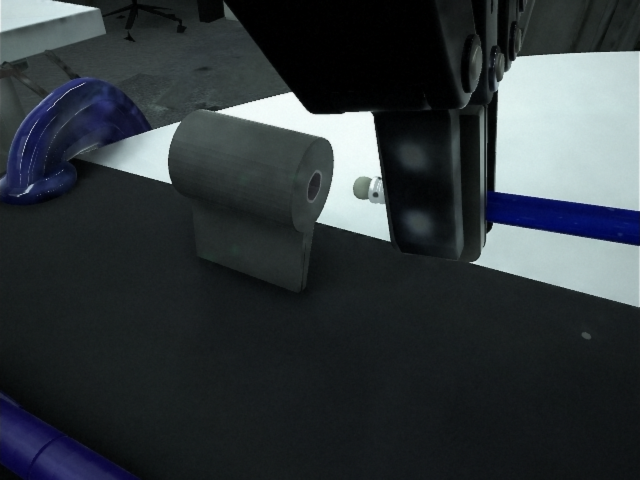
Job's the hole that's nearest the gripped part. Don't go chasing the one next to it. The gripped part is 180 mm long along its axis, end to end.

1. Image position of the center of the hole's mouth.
[314, 186]
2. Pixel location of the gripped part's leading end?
[353, 186]
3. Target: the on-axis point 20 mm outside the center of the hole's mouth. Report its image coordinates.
[382, 205]
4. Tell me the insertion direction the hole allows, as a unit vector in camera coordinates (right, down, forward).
[-0.90, -0.29, 0.32]
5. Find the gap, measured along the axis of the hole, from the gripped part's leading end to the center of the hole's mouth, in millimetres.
12
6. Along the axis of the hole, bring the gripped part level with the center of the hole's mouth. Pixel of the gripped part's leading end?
[314, 176]
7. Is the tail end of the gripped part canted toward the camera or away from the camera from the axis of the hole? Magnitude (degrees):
6 degrees toward
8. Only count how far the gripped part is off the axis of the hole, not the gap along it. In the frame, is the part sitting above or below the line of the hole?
Above
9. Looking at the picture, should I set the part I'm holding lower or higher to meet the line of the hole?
lower
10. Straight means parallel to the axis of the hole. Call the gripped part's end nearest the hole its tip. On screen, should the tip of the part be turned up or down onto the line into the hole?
up
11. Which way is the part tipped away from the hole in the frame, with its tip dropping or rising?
dropping
